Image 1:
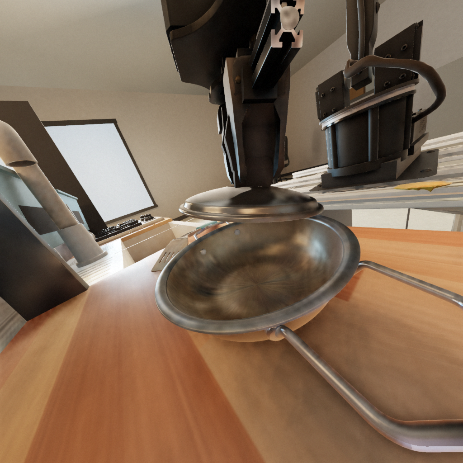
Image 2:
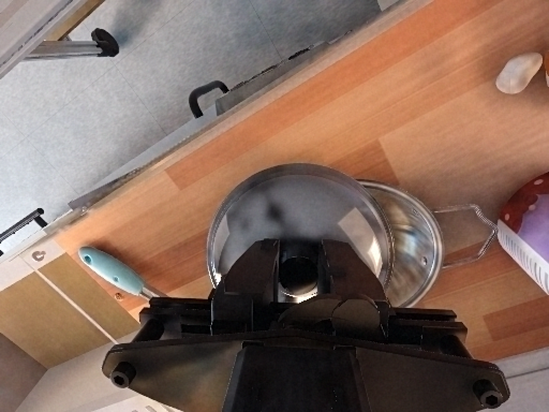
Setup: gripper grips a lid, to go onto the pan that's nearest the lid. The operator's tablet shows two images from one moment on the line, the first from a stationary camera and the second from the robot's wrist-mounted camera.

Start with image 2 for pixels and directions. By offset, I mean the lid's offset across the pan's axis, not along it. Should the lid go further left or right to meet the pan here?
right

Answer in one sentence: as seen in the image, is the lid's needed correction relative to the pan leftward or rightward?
Its needed correction is rightward.

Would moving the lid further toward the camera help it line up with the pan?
No

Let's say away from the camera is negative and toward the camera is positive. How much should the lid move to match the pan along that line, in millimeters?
-16 mm

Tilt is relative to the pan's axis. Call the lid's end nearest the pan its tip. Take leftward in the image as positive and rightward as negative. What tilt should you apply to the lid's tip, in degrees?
-3°

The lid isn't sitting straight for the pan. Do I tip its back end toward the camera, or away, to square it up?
Away

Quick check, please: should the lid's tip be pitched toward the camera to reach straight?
Yes

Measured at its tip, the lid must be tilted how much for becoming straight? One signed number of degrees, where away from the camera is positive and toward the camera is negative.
-16°
